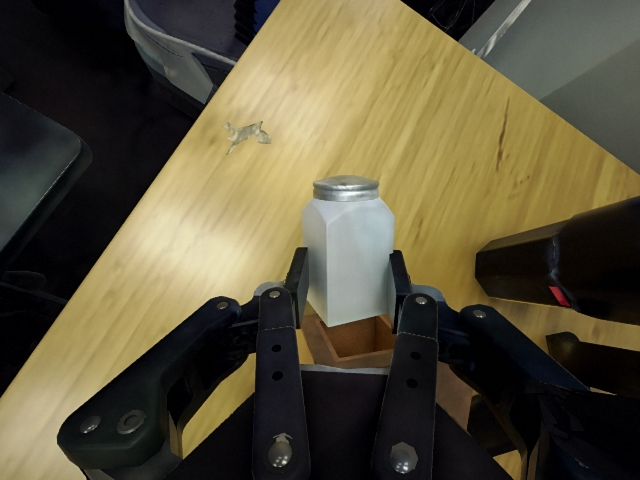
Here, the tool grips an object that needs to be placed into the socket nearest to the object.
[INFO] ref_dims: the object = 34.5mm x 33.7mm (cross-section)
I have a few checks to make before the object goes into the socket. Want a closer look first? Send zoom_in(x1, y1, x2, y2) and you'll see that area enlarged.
zoom_in(240, 170, 500, 430)
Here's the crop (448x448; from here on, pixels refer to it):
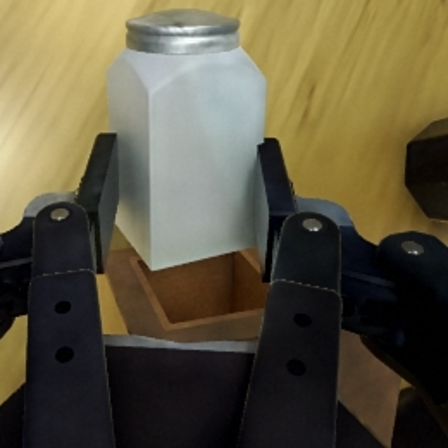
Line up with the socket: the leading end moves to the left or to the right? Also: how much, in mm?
8.4 mm right
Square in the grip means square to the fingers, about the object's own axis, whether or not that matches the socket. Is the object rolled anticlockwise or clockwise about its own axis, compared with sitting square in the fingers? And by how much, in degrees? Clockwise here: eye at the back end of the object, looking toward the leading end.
27 degrees anticlockwise
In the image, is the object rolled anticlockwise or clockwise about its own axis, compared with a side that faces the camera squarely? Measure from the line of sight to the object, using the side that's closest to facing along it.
Anticlockwise
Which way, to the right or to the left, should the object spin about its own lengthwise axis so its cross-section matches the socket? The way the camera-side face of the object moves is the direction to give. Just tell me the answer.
Left
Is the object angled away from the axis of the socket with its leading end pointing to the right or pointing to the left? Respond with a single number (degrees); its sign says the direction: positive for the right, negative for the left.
1
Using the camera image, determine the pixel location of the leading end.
[181, 232]
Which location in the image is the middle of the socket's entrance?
[206, 280]
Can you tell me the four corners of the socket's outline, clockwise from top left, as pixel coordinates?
[136, 260], [234, 246], [287, 303], [170, 324]
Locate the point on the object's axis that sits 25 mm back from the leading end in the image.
[181, 156]
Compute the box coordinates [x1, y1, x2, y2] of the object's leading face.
[111, 201, 259, 272]
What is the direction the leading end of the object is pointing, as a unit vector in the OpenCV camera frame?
[0.02, 0.96, 0.29]
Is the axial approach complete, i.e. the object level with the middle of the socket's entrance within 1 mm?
No
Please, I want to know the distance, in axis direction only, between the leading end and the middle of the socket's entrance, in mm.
16.4
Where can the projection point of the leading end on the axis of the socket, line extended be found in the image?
[208, 233]
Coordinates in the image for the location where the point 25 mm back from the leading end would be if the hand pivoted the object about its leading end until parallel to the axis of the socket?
[183, 156]
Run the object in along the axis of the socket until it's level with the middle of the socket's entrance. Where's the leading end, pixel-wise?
[180, 279]
